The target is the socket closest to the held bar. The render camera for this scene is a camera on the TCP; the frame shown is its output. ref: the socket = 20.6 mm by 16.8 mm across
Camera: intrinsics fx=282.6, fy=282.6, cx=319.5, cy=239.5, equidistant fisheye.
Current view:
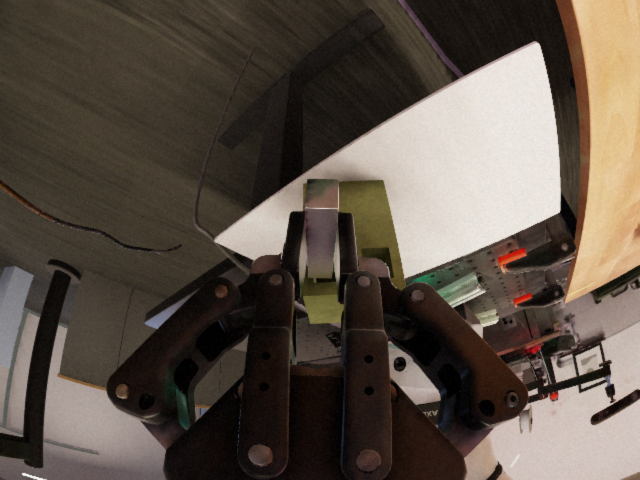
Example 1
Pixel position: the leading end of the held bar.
[320, 265]

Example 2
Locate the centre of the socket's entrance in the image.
[327, 265]

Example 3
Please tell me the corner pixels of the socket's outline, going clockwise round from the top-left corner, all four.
[312, 251], [341, 249], [343, 281], [313, 282]

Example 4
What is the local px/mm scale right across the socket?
1.7

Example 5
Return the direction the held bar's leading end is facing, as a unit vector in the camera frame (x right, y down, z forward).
[-0.01, 0.56, 0.83]

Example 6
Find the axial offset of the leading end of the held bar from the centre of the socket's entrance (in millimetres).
3.5 mm

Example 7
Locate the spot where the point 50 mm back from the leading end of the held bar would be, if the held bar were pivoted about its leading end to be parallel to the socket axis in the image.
[314, 208]

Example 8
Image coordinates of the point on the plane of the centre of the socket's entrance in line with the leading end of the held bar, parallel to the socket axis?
[320, 268]

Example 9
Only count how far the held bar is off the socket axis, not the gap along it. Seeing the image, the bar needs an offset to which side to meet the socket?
The right

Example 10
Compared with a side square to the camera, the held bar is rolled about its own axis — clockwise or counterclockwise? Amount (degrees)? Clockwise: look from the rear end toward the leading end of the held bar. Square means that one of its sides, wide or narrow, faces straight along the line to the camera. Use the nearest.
clockwise, 1°

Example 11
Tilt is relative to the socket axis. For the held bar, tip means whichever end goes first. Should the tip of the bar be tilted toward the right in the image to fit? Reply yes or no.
yes

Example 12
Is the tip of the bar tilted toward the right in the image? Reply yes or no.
no

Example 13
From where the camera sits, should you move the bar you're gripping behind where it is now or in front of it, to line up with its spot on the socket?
Behind

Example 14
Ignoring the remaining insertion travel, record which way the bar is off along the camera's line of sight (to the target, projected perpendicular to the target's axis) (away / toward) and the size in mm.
Toward, 1.2 mm
